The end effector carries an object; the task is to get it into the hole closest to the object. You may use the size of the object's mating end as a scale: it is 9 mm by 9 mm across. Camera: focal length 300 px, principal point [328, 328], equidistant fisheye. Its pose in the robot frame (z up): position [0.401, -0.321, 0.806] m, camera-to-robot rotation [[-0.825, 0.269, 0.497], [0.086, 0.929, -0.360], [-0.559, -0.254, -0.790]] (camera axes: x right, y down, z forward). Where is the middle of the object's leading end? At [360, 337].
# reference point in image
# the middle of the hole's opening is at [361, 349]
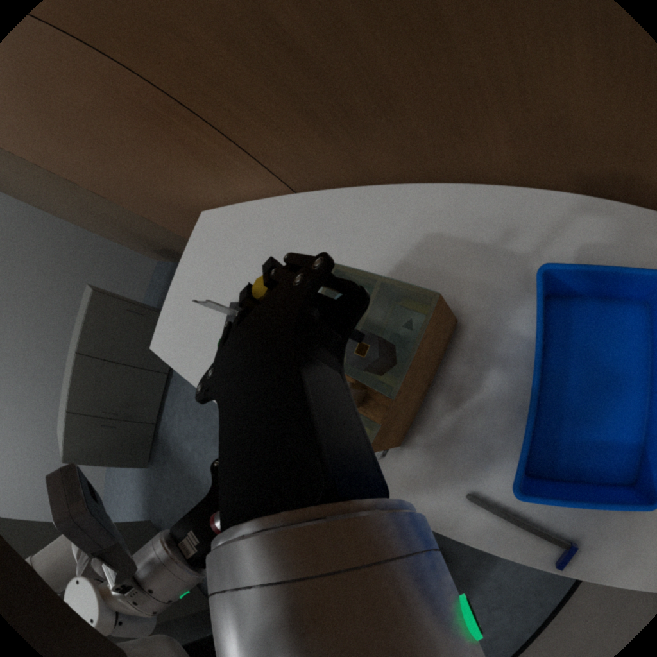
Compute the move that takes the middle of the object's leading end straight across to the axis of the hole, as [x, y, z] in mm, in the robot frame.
[4.3, 8.0, 0.0]
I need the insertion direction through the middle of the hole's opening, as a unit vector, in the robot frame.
[0.00, 0.00, -1.00]
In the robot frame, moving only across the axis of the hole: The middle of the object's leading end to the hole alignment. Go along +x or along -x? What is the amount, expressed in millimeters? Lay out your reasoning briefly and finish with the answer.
Move toward the bottom of the picture ≈ 9.0 mm, along [0.59, 0.81, 0.00]
Move to the far side ≈ -1.2 mm, along [0.81, -0.59, 0.00]
x: 9.0 × 0.59 + -1.2 × 0.81 = 4.3 mm
So: +x, 4.3 mm
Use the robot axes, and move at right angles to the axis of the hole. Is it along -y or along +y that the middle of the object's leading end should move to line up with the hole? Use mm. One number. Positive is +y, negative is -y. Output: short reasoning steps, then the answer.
Move toward the bottom of the picture ≈ 9.0 mm, along [0.59, 0.81, 0.00]
Move to the far side ≈ -1.2 mm, along [0.81, -0.59, 0.00]
y: 9.0 × 0.81 + -1.2 × -0.59 = 8.0 mm
So: 8.0
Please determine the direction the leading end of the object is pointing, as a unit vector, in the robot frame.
[0.01, 0.01, -1.00]
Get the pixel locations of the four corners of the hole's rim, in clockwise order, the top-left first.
[359, 341], [369, 345], [364, 357], [354, 352]
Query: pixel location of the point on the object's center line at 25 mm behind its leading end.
[346, 330]
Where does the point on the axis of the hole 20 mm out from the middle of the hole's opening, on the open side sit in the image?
[350, 344]
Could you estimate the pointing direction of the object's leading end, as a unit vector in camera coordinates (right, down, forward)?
[0.55, 0.26, 0.79]
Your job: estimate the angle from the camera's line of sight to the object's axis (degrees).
32 deg
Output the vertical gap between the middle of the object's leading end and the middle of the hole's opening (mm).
8.6 mm
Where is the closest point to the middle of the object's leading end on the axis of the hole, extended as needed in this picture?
[357, 347]
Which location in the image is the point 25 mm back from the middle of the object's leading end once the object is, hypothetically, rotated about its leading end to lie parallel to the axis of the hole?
[346, 330]
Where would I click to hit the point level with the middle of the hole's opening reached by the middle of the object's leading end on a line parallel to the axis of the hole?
[365, 339]
